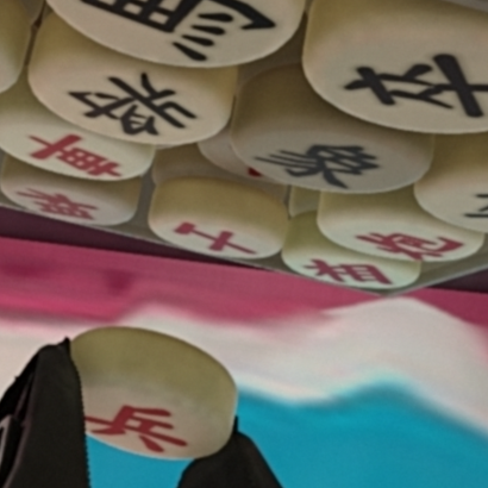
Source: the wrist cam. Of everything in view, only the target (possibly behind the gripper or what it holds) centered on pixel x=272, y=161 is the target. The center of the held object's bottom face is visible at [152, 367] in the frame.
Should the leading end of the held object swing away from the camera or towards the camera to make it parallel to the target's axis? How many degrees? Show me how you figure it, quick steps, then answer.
If it were straight, the held object would be seen about 85° from end-on
It's seen about 65° from end-on
Its back end leans 85 - 65 = 20° towards the camera, so its leading end points away from the camera
Answer: towards, 20 deg
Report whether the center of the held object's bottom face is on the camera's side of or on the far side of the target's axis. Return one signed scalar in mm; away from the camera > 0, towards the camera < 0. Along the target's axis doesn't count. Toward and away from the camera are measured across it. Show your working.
Leading end at [152, 367], target at [272, 161]
Gap along the axis ≈ 38.1 mm
Pushed straight on, it lands at [198, 132]
Its miss has a component of 15.5 px towards the camera
Scale that way ≈ 2.09 px/mm
Offset = 15.5 / 2.09 = 7.4 mm
Answer: -7.4
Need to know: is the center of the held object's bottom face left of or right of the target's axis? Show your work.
Leading end at [152, 367], target at [272, 161]
Gap along the axis ≈ 38.1 mm
Pushed straight on, it lands at [198, 132]
Its miss has a component of 78.0 px left
Scale that way ≈ 6.09 px/mm
Offset = 78.0 / 6.09 = 12.8 mm
Answer: left
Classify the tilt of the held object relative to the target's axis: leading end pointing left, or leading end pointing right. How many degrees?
right, 3 deg
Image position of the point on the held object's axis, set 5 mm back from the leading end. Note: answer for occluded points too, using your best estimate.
[144, 397]
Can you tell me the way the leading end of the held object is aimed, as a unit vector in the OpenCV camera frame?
[0.25, -0.77, 0.59]
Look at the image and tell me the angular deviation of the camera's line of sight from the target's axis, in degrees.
70 deg
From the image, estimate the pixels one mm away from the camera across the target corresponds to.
2.0
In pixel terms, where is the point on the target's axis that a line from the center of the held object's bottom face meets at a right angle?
[234, 388]
